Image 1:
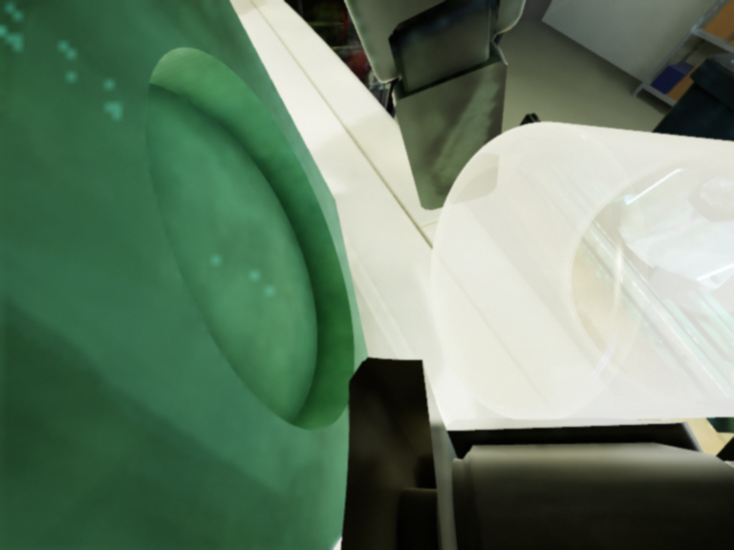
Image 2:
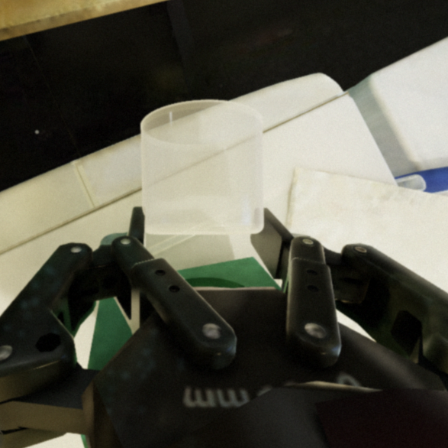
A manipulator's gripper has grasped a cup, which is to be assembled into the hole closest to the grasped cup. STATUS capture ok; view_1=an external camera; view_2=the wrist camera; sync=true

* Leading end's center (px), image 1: [476, 271]
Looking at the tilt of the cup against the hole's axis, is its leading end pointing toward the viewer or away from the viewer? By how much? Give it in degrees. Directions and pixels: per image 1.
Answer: Toward, 16°
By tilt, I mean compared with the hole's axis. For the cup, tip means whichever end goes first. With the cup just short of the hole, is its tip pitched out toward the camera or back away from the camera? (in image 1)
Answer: Out toward the camera
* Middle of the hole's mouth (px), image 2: [197, 313]
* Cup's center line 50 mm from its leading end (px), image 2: [200, 140]
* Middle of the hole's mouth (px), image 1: [301, 248]
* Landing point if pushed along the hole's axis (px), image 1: [334, 312]
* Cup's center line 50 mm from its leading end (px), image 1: [653, 278]
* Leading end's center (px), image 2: [201, 233]
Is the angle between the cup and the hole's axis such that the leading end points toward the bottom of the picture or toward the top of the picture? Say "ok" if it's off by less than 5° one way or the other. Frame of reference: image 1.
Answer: Up
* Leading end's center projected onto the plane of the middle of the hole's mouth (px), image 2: [208, 291]
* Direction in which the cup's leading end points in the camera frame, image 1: [-0.99, -0.03, -0.15]
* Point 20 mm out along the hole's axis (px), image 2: [192, 278]
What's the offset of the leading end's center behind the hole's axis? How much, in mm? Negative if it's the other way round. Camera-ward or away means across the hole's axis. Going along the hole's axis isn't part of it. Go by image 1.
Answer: 10
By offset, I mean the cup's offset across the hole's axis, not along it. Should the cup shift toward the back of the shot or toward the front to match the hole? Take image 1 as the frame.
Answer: Toward the front
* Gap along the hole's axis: 35 mm
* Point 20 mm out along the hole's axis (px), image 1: [393, 218]
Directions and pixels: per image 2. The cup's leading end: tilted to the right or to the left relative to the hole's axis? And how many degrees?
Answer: Left, 6°
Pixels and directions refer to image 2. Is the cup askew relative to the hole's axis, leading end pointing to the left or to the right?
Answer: Left
